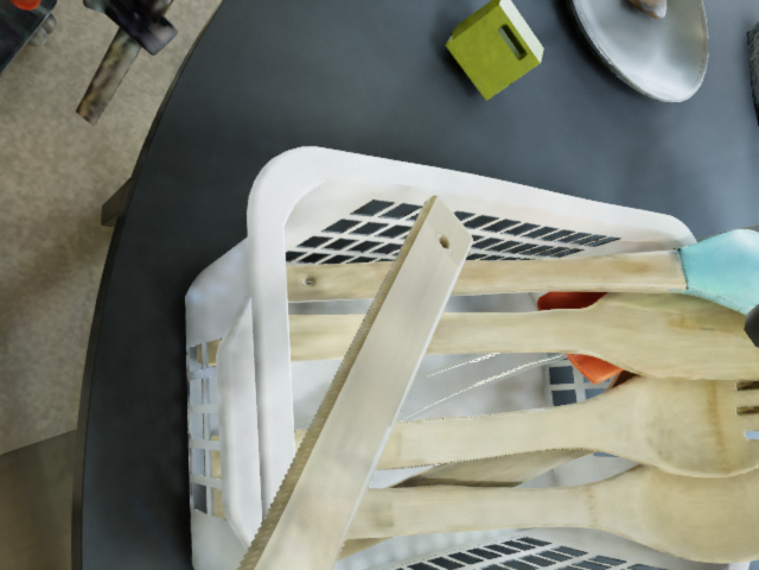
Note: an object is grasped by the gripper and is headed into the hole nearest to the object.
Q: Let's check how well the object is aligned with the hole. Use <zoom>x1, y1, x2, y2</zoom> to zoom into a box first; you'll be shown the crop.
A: <zoom>280, 0, 680, 400</zoom>
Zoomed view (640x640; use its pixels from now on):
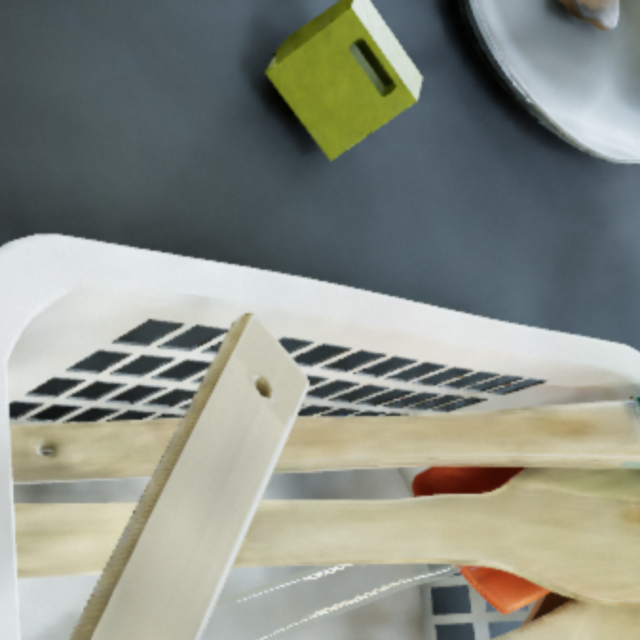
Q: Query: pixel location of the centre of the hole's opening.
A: x=372, y=67
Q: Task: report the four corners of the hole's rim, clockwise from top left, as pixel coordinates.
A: x=346, y=47, x=361, y=36, x=398, y=87, x=383, y=98
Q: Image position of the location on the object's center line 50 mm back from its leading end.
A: x=211, y=469
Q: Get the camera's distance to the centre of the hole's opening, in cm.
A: 46.6 cm
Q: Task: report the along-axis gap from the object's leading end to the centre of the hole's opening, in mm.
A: 221.3 mm
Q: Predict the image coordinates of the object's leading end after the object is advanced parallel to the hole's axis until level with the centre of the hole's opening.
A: x=368, y=73
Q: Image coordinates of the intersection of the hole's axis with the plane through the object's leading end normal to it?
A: x=279, y=341
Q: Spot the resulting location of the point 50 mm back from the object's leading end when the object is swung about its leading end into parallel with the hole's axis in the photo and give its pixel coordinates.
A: x=231, y=473
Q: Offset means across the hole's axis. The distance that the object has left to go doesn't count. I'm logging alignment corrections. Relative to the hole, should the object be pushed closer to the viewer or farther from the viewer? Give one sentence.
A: It should be pushed closer to the viewer.
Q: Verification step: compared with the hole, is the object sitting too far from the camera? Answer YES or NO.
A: YES
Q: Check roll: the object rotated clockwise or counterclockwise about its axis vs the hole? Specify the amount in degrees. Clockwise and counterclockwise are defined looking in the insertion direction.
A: Counterclockwise, 1 deg
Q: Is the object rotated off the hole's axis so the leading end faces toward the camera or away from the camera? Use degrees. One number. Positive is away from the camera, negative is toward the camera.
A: -1
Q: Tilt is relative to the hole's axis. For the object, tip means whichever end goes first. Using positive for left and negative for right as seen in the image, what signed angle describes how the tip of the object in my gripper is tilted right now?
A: -5°
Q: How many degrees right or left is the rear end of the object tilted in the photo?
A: 5° left.
